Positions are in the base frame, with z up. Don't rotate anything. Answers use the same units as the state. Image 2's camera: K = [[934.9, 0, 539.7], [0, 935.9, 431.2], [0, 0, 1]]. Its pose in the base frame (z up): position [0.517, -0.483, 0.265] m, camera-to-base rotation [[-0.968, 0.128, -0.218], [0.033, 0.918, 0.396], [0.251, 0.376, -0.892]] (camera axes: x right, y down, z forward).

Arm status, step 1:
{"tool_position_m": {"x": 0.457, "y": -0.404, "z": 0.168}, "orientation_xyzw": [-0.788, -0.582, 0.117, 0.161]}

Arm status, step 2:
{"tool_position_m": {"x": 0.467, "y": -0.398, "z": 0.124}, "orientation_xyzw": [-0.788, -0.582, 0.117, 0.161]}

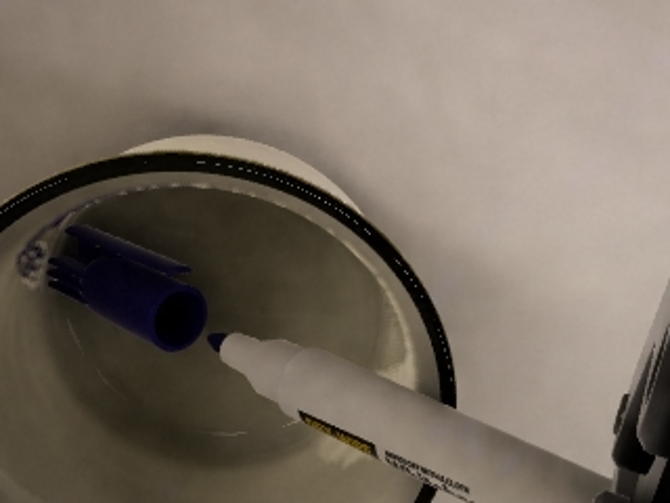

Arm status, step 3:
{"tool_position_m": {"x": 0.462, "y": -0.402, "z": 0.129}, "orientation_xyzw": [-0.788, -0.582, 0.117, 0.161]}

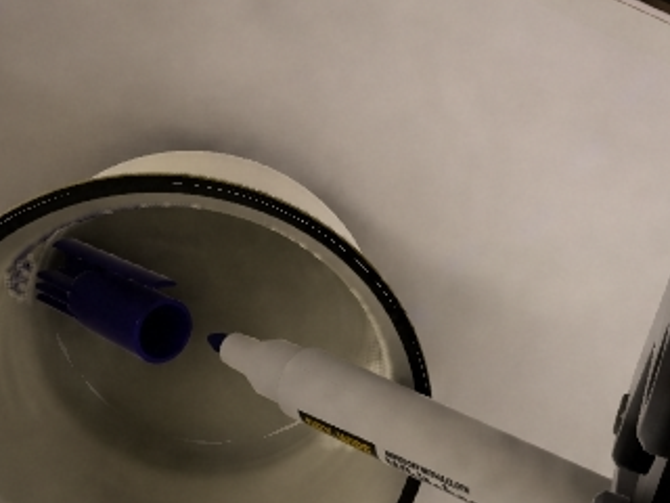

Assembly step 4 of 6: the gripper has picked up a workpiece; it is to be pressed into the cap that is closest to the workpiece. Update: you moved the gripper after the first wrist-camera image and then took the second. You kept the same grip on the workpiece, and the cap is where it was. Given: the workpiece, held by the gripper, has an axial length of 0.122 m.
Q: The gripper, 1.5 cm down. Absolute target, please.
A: {"x": 0.462, "y": -0.402, "z": 0.114}

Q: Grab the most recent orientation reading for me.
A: [-0.788, -0.582, 0.117, 0.161]

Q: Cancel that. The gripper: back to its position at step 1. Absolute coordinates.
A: {"x": 0.457, "y": -0.404, "z": 0.168}
